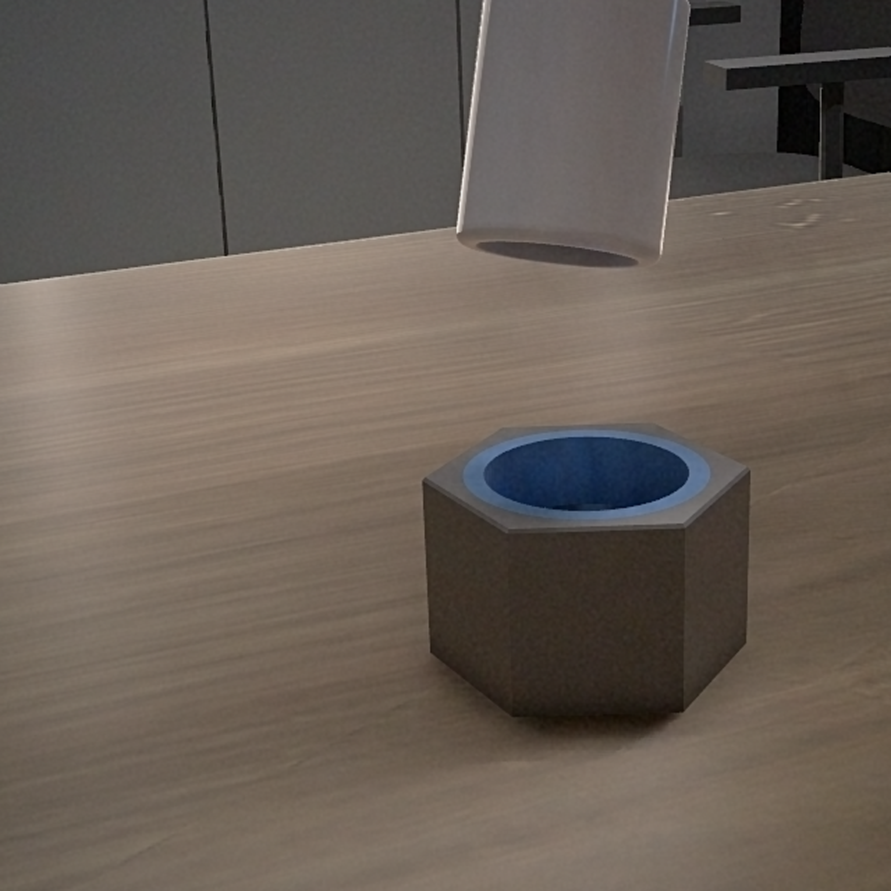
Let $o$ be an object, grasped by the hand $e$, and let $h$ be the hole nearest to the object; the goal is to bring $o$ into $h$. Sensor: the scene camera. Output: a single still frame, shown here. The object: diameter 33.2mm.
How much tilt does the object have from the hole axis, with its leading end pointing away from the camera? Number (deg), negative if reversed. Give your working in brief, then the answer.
If it were straight, the object would be seen about 76° from end-on
It's seen about 96° from end-on
Its top leans 96 - 76 = 20° away from the camera, so its leading end points towards the camera
Answer: -20

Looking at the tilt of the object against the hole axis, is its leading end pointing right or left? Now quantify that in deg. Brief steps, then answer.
Leading end at x=557, y=254
30 mm back along its center line: x=578, y=69
If it were straight, that would be at x=553, y=66
The difference has a component of 24.6 px right
At about 6.34 px/mm, that's 24.6 / 6.34 = 3.9 mm
Its top leans asin(3.9 / 30) = 7° that way, so its leading end points left
Answer: 7 degrees left

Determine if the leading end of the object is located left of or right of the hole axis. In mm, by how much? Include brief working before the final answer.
Leading end at x=557, y=254, hole at x=585, y=471
Gap along the axis ≈ 36.2 mm
Pushed straight in, it lands at x=560, y=464
Its miss has a component of 25.0 px left
Scale that way ≈ 5.99 px/mm
Offset = 25.0 / 5.99 = 4.2 mm
Answer: 4.2 mm left

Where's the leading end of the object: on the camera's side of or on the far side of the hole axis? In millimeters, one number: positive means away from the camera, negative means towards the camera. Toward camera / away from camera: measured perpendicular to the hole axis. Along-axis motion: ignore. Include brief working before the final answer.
Leading end at x=557, y=254, hole at x=585, y=471
Gap along the axis ≈ 36.2 mm
Pushed straight in, it lands at x=560, y=464
Its miss has a component of 7.7 px away from the camera
Scale that way ≈ 2.15 px/mm
Offset = 7.7 / 2.15 = 3.6 mm
Answer: 3.6

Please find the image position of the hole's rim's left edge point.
x=483, y=473

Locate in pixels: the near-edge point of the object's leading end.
x=561, y=243

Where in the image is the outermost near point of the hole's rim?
x=587, y=511

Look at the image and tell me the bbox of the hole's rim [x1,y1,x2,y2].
[483, 436, 689, 510]

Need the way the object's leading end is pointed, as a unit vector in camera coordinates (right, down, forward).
[-0.11, 0.99, 0.00]

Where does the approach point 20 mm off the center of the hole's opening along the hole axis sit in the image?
x=584, y=356
